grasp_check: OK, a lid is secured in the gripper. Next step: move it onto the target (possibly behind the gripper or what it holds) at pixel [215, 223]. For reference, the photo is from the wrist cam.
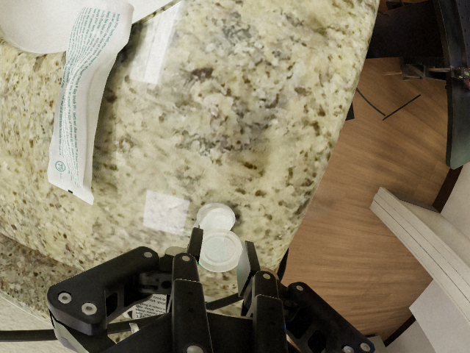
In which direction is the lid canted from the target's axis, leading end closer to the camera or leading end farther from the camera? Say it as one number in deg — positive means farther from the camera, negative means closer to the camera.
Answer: +10
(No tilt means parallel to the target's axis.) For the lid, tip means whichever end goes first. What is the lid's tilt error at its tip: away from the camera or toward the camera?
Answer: The tip is off by 10° away from the camera.
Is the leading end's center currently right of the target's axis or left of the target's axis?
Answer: Right
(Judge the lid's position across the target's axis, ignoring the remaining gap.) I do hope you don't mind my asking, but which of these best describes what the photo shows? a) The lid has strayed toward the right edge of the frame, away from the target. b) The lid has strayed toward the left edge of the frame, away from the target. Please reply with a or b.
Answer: a
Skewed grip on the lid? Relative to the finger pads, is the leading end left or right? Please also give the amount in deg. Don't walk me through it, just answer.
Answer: 1 degree left
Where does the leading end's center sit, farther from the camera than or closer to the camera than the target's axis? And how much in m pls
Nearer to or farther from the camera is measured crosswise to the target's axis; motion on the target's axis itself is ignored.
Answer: 0.0010 m closer
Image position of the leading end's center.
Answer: [219, 248]
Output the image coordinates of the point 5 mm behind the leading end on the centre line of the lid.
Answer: [219, 251]
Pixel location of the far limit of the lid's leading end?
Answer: [219, 266]
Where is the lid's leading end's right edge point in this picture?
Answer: [241, 248]
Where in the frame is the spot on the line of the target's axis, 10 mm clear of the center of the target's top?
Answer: [215, 231]
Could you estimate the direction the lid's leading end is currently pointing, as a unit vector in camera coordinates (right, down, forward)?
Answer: [-0.07, -0.23, 0.97]
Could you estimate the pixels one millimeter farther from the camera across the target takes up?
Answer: 1.0
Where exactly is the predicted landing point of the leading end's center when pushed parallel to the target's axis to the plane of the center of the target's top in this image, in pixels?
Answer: [219, 222]
